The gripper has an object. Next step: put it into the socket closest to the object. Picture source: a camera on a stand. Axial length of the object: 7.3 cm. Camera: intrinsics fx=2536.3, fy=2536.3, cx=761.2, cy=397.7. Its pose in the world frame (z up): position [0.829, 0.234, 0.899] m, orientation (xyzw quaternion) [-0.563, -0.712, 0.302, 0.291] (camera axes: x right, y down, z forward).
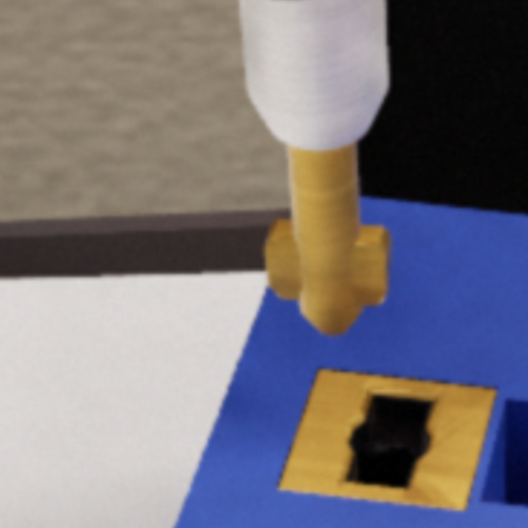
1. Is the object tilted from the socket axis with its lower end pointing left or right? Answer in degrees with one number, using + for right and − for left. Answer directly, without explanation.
1

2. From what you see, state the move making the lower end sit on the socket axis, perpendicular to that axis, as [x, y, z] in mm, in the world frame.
[1.2, 5.7, 0.0]

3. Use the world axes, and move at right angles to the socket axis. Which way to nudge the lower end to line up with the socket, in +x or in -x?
+x

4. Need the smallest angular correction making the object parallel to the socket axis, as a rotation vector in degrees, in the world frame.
[1, -5, 0]

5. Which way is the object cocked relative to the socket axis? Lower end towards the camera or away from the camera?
away

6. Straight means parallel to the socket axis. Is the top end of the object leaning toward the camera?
Yes

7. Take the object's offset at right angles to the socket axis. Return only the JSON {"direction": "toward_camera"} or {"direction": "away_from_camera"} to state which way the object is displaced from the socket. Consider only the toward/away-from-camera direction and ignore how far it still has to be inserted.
{"direction": "away_from_camera"}

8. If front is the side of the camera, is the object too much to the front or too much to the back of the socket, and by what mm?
Too much to the back, 3 mm.

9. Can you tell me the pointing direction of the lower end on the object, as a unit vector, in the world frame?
[-0.08, -0.02, -1.00]

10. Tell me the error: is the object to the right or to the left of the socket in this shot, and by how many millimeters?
To the left, 5 millimeters

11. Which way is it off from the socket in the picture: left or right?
Left

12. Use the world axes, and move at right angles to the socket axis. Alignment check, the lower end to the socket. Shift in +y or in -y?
+y

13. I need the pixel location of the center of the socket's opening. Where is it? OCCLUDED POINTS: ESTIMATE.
(390, 437)

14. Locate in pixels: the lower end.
(333, 326)

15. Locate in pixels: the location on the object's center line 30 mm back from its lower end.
(317, 74)

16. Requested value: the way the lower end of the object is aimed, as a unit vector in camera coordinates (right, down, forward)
[-0.07, 0.70, 0.71]

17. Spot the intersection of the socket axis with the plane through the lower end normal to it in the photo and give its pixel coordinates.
(387, 345)

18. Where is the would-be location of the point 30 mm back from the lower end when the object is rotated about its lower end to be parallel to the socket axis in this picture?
(321, 57)

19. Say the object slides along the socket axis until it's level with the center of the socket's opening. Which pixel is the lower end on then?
(337, 418)
